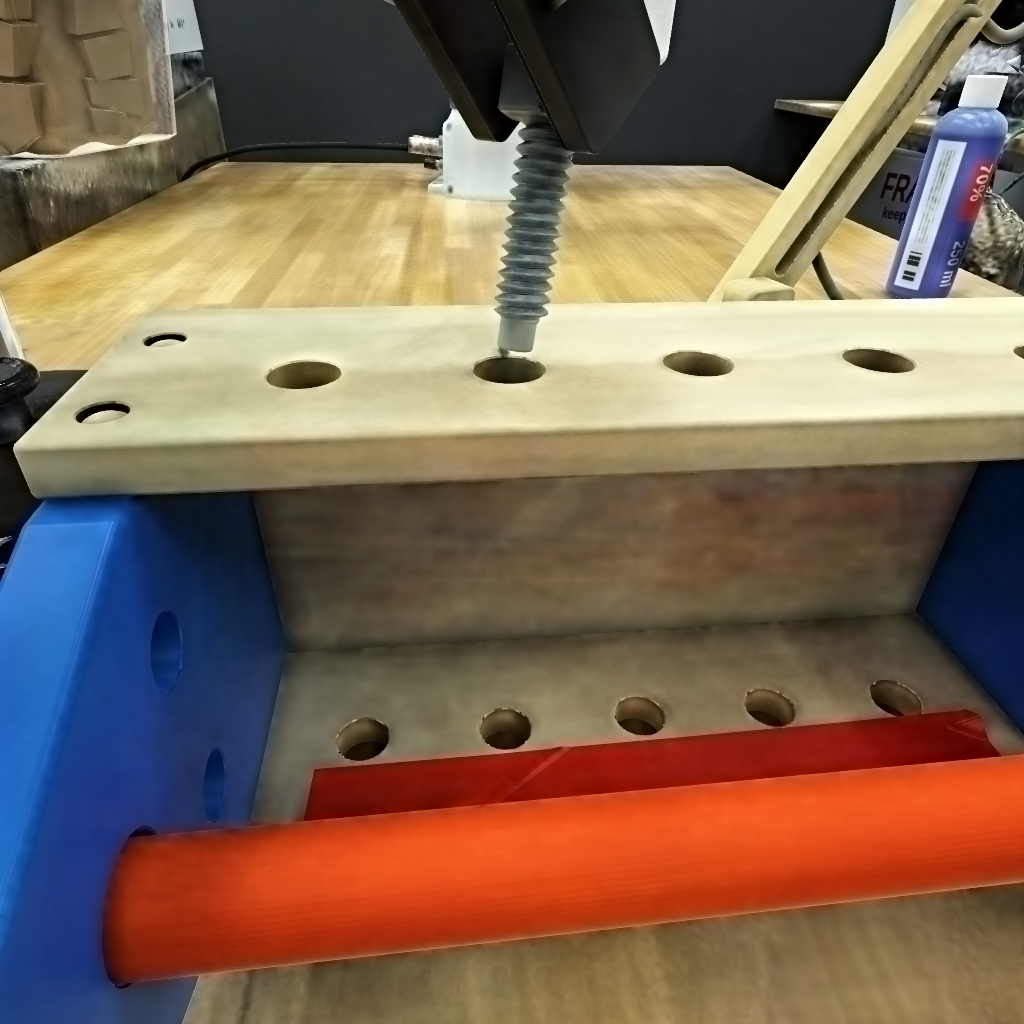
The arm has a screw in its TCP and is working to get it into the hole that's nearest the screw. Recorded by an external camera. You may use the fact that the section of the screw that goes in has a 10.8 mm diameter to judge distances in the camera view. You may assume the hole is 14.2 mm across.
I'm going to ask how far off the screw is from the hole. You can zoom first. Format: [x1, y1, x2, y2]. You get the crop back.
[320, 90, 680, 450]
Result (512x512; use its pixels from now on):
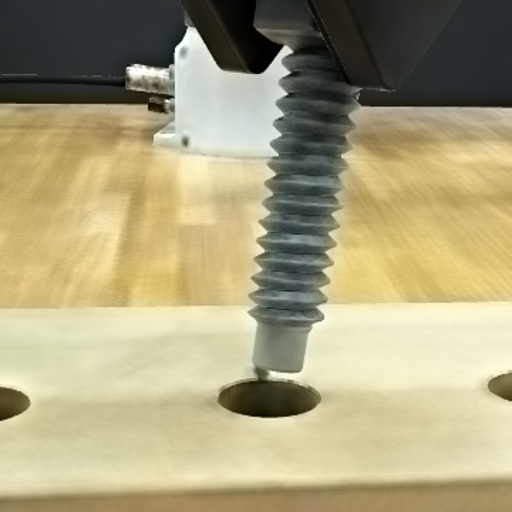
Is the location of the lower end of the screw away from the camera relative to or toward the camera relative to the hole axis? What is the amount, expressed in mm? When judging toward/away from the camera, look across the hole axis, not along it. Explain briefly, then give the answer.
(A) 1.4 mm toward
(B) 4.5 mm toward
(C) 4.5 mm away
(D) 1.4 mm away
Leading end at (276,368), hole at (268,397)
Gap along the axis ≈ 3.7 mm
Pushed straight in, it lands at (276,393)
Its miss has a component of 3.6 px away from the camera
Scale that way ≈ 2.66 px/mm
Offset = 3.6 / 2.66 = 1.4 mm
Final answer: D
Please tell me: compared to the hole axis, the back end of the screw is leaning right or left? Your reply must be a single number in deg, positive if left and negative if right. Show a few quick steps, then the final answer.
Leading end at (276,368)
30 mm back along its center line: (312,139)
If it were straight, that would be at (280,138)
The difference has a component of 32.8 px right
At about 7.8 px/mm, that's 32.8 / 7.8 = 4.2 mm
Its back end leans asin(4.2 / 30) = 8° that way, so its leading end points left
Final answer: -8
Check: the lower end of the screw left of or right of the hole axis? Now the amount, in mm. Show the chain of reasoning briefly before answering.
Leading end at (276,368), hole at (268,397)
Gap along the axis ≈ 3.7 mm
Pushed straight in, it lands at (276,393)
Its miss has a component of 7.8 px right
Scale that way ≈ 6.97 px/mm
Offset = 7.8 / 6.97 = 1.1 mm
Final answer: right, 1.1 mm
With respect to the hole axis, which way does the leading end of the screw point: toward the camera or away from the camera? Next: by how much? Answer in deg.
toward, 12°
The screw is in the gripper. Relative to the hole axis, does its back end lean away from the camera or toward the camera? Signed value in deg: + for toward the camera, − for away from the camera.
-12
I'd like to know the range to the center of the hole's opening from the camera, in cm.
14.6 cm
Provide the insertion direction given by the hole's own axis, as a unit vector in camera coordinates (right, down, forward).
[-0.02, 0.83, 0.55]
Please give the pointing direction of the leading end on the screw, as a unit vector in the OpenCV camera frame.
[-0.16, 0.92, 0.37]
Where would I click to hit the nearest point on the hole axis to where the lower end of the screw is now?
(268,371)
